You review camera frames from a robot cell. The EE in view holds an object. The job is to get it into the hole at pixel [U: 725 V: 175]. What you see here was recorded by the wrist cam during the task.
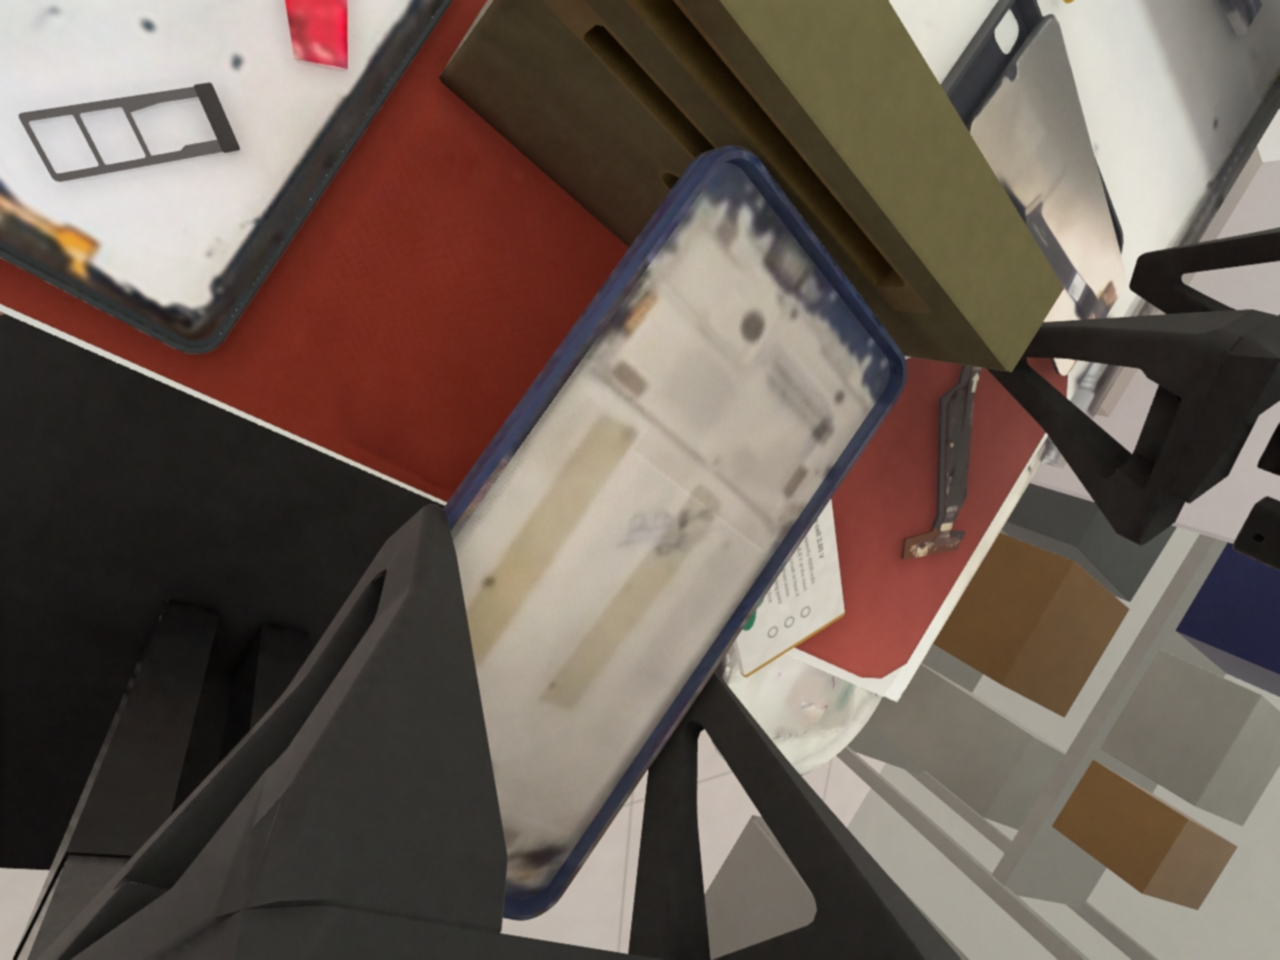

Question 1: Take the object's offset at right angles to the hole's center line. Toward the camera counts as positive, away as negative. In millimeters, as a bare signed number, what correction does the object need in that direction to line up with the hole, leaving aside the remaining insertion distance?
1
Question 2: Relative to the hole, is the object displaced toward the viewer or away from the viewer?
Away from the viewer
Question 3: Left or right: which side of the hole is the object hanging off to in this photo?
right
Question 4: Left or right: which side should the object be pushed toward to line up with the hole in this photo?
left
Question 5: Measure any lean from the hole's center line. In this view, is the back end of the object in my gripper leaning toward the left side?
Yes
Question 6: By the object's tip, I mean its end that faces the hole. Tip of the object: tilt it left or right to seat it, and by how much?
Left by 3°
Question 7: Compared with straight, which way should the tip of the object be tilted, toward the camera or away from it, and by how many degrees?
Toward the camera, 3°
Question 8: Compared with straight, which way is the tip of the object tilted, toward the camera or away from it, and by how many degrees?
Away from the camera, 3°
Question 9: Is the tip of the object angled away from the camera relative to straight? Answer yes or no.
yes
